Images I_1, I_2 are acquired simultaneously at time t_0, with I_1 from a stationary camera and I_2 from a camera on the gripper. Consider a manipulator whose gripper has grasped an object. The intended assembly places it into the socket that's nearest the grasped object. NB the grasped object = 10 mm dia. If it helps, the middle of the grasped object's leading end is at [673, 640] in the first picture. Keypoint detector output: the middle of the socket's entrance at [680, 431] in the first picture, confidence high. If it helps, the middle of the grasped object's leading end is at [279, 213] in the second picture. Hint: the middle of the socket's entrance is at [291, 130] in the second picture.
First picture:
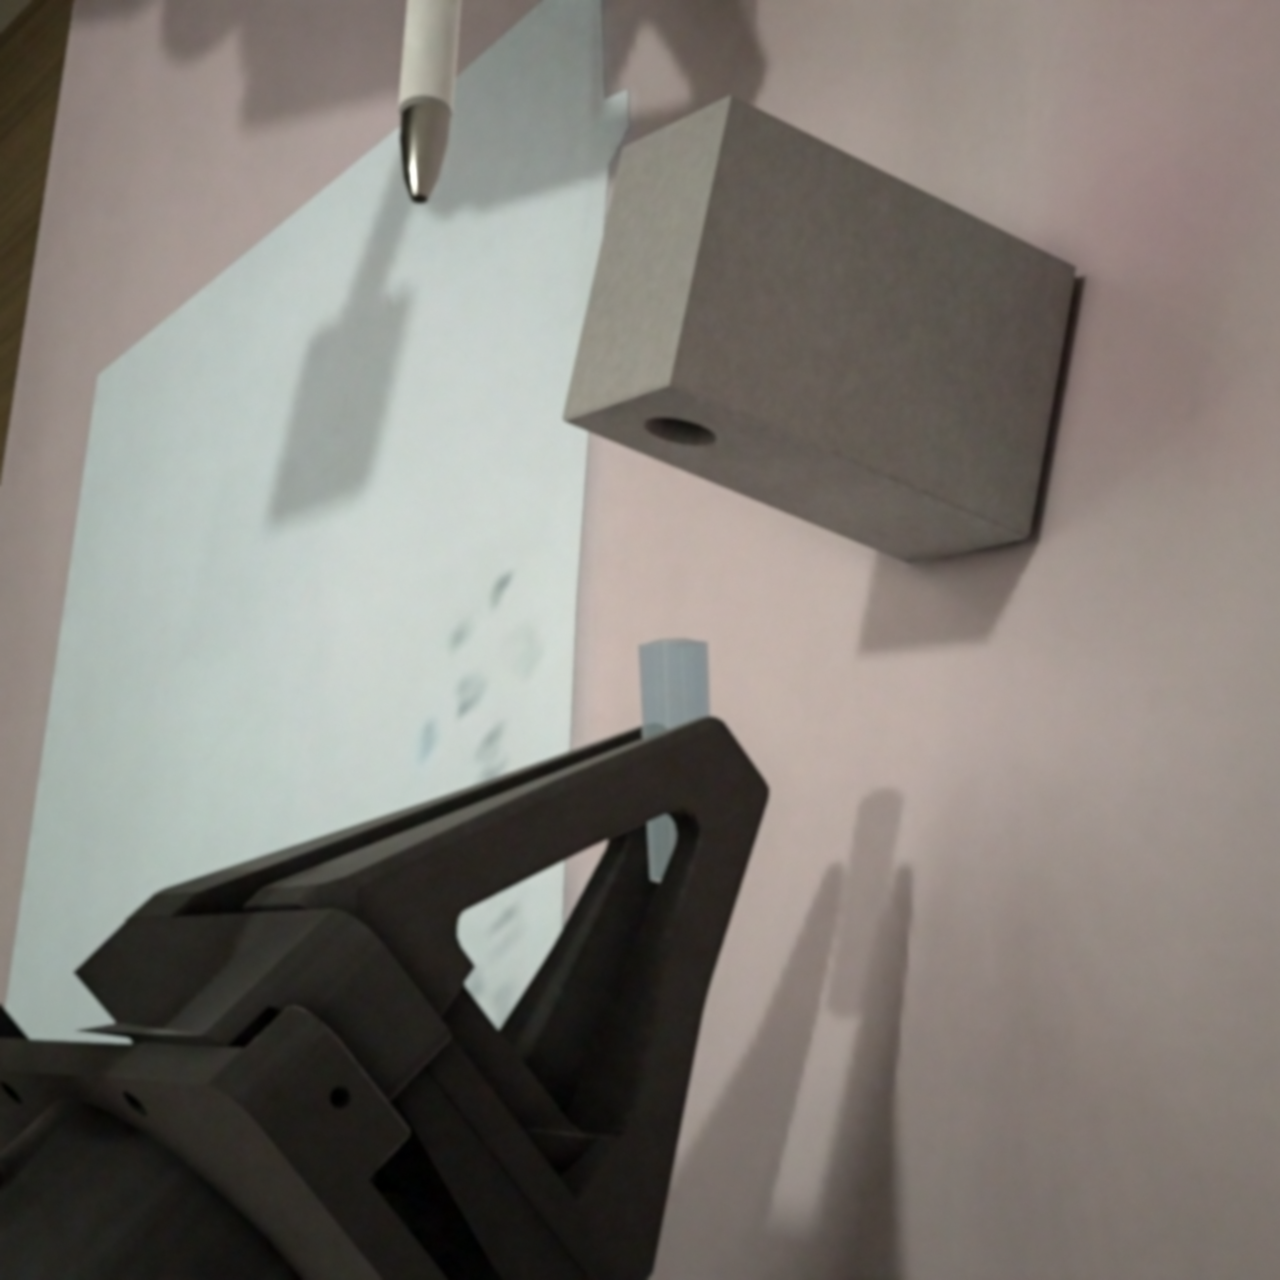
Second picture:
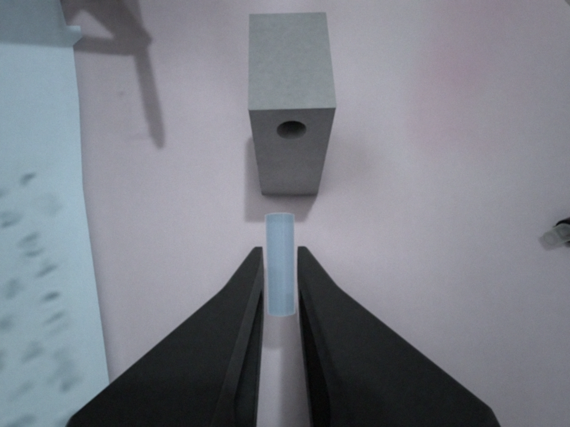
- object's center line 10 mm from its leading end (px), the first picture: [676, 711]
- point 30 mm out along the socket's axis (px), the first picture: [637, 632]
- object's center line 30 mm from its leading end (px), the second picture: [281, 302]
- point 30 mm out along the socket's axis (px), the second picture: [295, 209]
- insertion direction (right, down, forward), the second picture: [-0.03, -0.93, 0.37]
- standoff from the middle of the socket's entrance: 27.6 mm
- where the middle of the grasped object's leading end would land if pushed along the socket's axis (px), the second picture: [277, 145]
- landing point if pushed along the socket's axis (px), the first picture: [710, 458]
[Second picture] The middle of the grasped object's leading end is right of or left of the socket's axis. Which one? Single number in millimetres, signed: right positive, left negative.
-5.2
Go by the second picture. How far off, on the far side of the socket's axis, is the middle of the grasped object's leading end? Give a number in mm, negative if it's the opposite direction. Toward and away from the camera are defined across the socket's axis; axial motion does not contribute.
8.8
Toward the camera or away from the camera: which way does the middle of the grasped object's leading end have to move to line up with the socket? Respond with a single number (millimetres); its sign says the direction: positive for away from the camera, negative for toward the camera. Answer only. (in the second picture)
-8.8
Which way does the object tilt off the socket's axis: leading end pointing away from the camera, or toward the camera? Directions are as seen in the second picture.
toward
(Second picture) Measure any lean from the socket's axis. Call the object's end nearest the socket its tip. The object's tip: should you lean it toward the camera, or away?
away
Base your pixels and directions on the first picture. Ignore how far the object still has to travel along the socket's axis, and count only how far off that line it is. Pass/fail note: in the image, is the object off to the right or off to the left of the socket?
Off to the right
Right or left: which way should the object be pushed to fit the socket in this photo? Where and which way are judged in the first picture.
It should be pushed to the left.
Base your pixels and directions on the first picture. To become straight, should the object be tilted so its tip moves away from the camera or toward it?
It should be tilted so its tip moves away from the camera.
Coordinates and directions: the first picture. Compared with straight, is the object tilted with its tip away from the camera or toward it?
It's tilted with its tip toward the camera.
